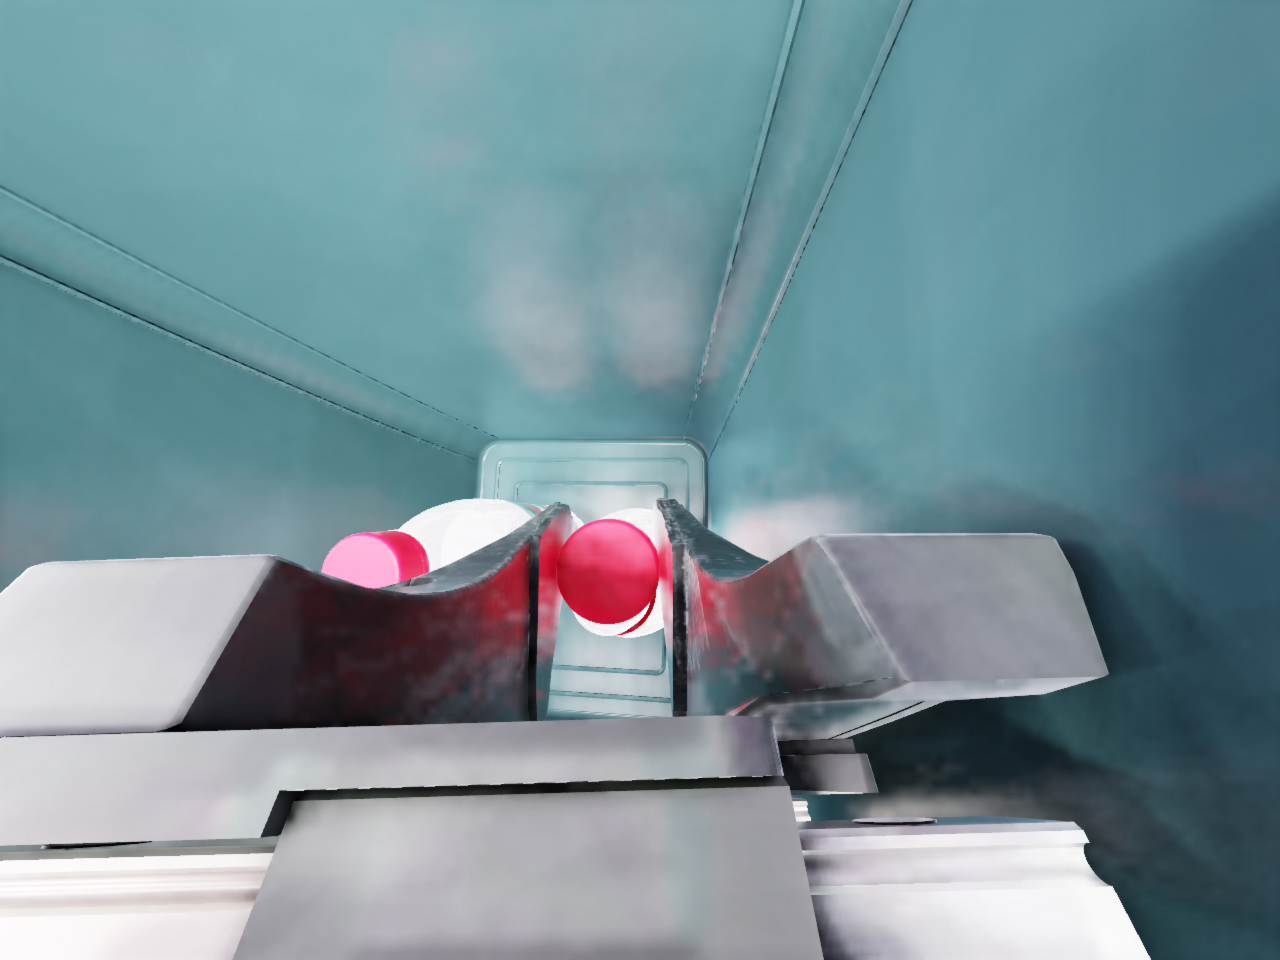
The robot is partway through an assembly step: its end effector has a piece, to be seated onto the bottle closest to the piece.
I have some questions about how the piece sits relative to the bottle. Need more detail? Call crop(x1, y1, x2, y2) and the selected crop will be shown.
crop(490, 420, 750, 680)
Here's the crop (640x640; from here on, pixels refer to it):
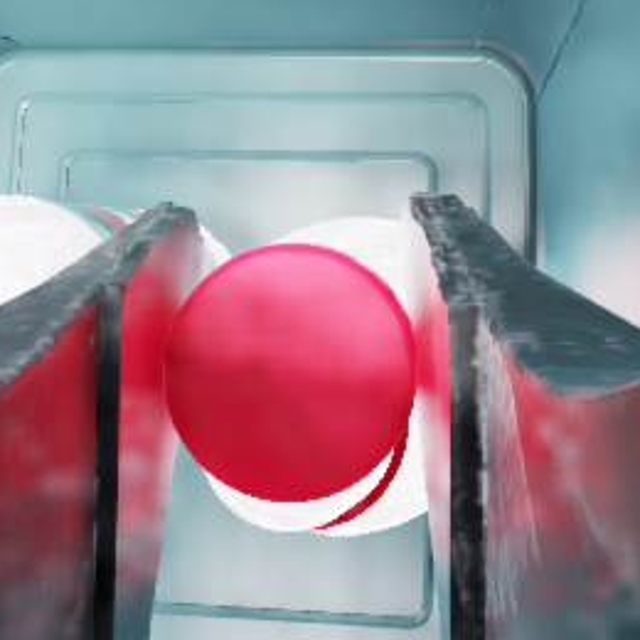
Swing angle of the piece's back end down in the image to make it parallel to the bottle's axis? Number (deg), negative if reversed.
0.8
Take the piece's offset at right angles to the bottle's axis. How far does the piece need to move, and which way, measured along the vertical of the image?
10.7 mm toward the bottom
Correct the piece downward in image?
Yes
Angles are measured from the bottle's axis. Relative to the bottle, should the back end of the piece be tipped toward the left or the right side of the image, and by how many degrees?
Toward the left side, 5.0 degrees
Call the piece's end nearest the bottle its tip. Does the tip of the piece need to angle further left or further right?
Further right
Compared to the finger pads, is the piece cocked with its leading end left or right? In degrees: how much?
right, 0.6°
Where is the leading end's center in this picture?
(298, 361)
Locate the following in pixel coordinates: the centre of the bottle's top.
(286, 438)
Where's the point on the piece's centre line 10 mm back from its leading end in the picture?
(291, 369)
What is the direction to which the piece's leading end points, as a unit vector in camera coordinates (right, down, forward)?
[0.02, 0.12, 0.99]
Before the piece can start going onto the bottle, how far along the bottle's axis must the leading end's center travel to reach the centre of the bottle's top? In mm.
Hard to tell from nearly end-on: roughly 0 to 6 mm. A side view would settle it.
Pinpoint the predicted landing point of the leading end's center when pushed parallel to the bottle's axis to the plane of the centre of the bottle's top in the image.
(303, 358)
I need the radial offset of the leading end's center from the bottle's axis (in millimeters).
10.9 mm
